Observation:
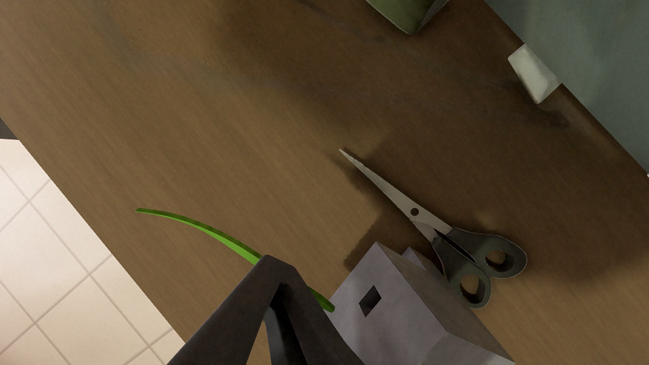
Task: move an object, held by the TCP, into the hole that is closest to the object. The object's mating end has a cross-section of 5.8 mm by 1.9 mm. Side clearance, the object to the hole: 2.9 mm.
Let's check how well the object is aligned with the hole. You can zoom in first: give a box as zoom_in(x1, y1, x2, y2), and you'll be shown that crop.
zoom_in(280, 235, 410, 365)
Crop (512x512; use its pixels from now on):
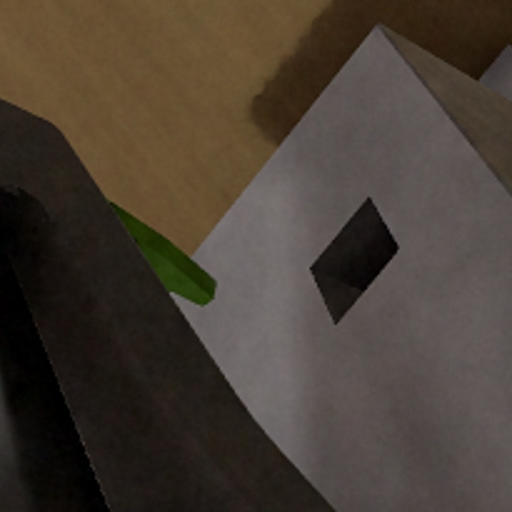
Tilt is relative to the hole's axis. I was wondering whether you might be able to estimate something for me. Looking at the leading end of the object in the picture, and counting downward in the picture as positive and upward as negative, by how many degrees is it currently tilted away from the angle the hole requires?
+8.6°
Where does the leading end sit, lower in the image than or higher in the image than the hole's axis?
Lower
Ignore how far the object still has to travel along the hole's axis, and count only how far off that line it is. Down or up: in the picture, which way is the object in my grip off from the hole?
down
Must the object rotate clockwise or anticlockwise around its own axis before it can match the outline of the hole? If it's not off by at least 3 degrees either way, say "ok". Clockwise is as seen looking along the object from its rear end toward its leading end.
Anticlockwise
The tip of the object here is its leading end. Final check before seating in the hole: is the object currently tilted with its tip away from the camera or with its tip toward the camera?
It is tilted with its tip 13.6° toward the camera.
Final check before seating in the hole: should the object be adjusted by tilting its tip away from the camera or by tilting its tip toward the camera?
It should be adjusted by tilting its tip 13.6° away from the camera.
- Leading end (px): [210, 294]
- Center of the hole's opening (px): [352, 259]
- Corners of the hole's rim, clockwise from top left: [369, 195], [400, 249], [335, 326], [309, 268]
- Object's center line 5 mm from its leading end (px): [170, 269]
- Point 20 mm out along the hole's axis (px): [218, 199]
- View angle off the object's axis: 66.8 degrees
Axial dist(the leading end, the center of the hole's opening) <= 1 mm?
No
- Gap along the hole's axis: 17.2 mm
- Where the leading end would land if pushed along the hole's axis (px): [330, 341]
